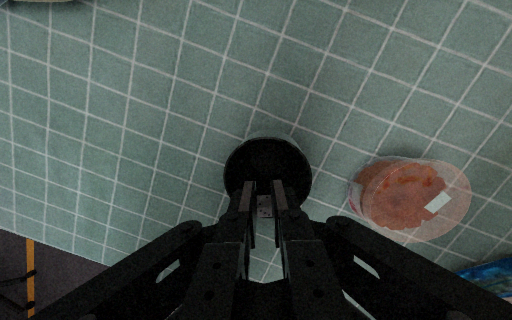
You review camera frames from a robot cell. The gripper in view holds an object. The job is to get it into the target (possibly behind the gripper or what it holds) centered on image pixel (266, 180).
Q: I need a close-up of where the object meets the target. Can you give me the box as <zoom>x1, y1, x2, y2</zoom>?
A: <zoom>200, 80, 350, 230</zoom>
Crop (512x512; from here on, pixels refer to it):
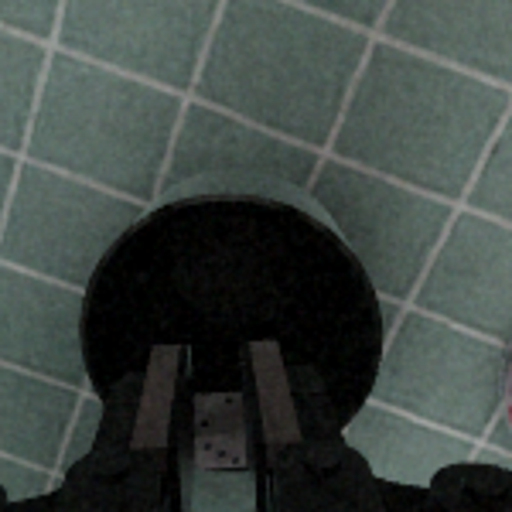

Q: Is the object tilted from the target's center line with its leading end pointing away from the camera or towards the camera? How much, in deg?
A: 21° towards

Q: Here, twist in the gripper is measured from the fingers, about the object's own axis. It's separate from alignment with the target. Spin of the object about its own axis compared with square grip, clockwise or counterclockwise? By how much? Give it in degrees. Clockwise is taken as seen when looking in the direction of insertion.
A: 4° counterclockwise
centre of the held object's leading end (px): [219, 407]
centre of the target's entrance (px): [228, 342]
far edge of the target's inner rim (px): [213, 465]
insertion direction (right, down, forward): [0.10, -0.31, 0.94]
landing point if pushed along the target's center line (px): [227, 341]
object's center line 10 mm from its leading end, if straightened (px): [216, 433]
